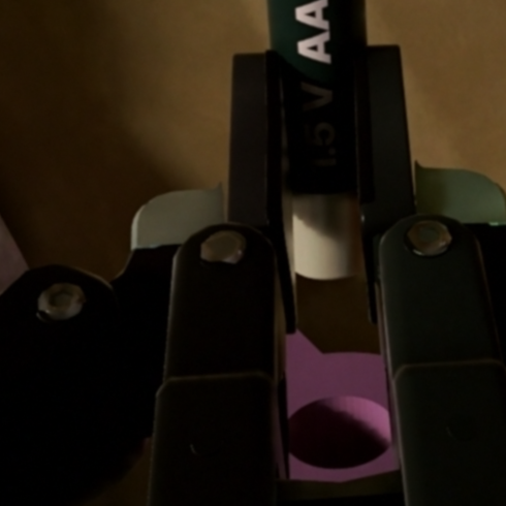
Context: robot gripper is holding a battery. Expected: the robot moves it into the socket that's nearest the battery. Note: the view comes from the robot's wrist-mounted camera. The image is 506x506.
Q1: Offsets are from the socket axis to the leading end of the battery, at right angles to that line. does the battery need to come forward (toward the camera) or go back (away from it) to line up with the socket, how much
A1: back, 2.1 mm
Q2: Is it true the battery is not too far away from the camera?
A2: Yes
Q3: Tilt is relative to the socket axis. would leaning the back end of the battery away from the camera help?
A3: no
